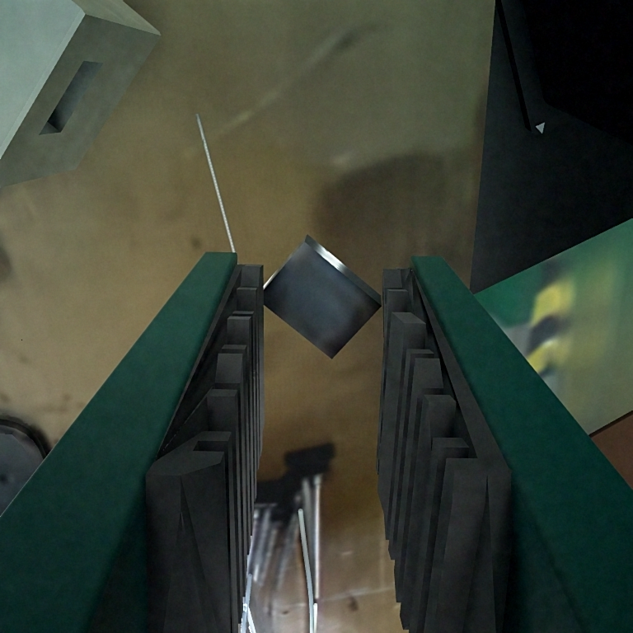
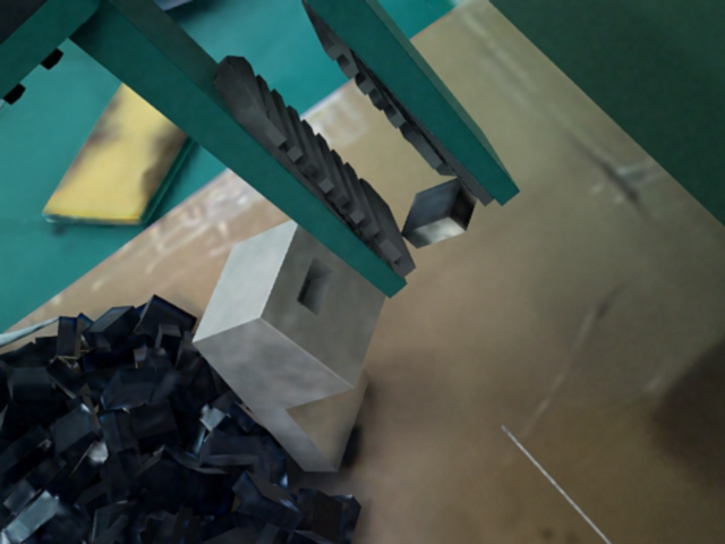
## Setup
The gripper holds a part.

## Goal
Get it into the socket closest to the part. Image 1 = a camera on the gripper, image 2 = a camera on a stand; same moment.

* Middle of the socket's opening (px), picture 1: (71, 98)
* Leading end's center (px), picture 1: (281, 266)
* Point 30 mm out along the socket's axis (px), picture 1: (252, 242)
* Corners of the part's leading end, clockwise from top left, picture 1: (307, 234), (304, 241), (256, 298), (261, 288)
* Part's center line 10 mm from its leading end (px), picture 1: (339, 313)
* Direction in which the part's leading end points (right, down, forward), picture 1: [-0.77, -0.62, -0.17]
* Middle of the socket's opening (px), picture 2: (315, 285)
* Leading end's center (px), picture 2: (416, 221)
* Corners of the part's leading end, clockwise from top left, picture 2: (416, 193), (432, 207), (417, 248), (400, 234)
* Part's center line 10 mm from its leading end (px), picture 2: (453, 207)
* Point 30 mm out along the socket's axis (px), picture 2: (414, 248)
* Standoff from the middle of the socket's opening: 35.0 mm
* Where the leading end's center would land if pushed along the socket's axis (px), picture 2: (301, 267)
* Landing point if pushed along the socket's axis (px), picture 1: (59, 88)

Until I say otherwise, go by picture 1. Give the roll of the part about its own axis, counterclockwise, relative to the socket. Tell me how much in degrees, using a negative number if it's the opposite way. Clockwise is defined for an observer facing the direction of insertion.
-1

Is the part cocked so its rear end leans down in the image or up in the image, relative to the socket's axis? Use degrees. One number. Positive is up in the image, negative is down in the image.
-1

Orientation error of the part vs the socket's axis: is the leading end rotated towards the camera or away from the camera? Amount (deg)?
1° towards

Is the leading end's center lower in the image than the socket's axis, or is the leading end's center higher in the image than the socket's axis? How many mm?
0.0 mm

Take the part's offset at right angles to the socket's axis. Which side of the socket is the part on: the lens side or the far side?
the lens side
